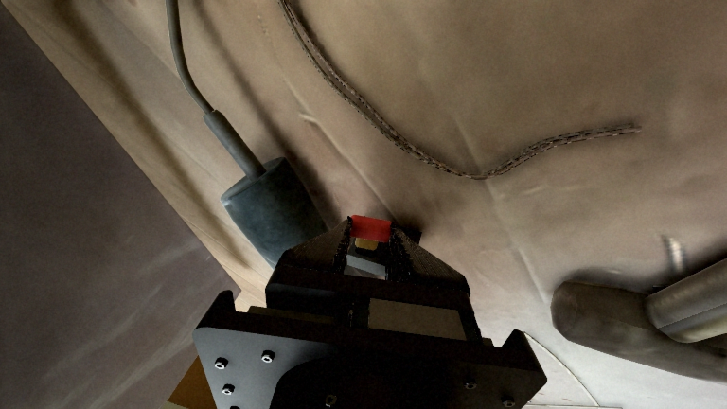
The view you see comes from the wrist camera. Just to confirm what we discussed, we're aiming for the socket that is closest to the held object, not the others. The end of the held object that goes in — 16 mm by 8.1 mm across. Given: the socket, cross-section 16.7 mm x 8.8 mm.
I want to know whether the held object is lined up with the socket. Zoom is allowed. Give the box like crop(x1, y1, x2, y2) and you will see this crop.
crop(320, 180, 420, 280)
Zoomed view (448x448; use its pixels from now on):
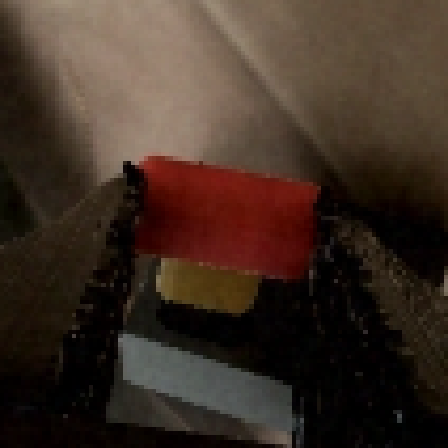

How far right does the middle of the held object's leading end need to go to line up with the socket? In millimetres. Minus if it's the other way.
0.3

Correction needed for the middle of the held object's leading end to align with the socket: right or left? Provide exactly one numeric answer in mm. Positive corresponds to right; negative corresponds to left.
0.3

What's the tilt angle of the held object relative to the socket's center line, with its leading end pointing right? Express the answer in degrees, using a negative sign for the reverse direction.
-5.9

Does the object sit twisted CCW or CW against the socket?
It sits twisted 11.8° CCW.

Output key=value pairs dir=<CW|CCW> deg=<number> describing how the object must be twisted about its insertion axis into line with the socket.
dir=CW deg=11.8

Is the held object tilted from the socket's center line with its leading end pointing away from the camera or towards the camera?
Away

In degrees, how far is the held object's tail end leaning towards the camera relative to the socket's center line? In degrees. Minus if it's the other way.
4.9

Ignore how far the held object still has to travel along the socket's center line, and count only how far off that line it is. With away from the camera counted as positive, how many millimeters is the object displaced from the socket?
-2.0 mm

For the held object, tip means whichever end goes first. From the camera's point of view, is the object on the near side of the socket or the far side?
The near side.

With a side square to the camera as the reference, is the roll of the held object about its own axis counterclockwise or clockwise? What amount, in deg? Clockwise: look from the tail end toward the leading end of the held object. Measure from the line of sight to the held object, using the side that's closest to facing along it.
Counterclockwise, 4.8 deg

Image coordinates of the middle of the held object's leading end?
(204, 292)

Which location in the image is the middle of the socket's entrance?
(205, 316)

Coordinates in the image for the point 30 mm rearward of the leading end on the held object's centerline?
(229, 195)

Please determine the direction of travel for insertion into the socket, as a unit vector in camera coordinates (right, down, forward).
[-0.01, 0.67, 0.74]

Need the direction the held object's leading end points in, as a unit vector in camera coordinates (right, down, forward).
[-0.11, 0.59, 0.80]

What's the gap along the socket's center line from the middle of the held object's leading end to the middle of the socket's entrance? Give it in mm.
10.6 mm

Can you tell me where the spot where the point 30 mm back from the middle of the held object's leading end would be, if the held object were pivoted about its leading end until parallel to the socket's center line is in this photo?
(208, 179)

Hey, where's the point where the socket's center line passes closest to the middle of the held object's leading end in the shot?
(206, 282)

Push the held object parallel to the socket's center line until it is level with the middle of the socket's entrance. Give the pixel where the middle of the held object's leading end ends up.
(204, 326)

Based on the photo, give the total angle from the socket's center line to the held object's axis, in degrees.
7.7 deg
